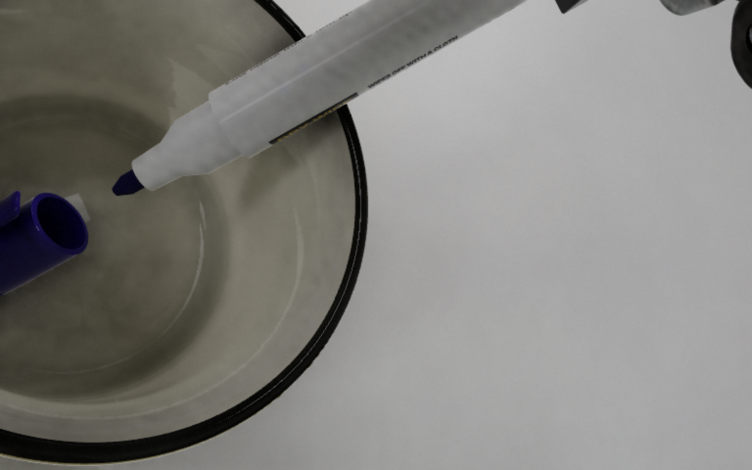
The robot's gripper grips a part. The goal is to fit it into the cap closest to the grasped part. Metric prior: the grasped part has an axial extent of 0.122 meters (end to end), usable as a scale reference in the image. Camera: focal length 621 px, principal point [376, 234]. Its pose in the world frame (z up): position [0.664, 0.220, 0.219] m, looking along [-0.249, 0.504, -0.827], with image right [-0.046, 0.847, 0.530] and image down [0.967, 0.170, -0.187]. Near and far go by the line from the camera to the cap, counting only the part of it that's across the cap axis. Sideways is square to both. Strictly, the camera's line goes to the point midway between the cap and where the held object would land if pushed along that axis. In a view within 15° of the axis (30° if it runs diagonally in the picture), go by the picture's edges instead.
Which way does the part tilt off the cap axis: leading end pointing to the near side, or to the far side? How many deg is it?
near side, 7 degrees
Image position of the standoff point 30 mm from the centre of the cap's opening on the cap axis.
[167, 161]
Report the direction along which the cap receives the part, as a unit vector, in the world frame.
[0.41, -0.55, -0.73]
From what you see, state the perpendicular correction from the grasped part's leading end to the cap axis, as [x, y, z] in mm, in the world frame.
[-4.4, 3.7, -5.3]
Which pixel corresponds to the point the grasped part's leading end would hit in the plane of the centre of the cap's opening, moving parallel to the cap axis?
[42, 234]
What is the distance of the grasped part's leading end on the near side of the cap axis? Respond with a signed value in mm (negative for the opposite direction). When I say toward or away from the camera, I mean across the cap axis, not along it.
8
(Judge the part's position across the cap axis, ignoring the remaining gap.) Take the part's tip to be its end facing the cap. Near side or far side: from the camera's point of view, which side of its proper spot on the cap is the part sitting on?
Near side
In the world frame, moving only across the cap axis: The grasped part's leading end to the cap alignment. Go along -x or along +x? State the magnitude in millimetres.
-x, 4 mm
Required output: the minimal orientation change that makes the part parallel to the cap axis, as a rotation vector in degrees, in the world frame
[5, 4, 0]
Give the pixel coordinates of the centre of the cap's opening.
[61, 223]
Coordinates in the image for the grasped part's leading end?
[113, 192]
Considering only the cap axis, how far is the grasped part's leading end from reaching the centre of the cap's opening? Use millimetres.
20 mm
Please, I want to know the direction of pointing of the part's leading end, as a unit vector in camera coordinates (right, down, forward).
[-0.88, 0.47, 0.11]
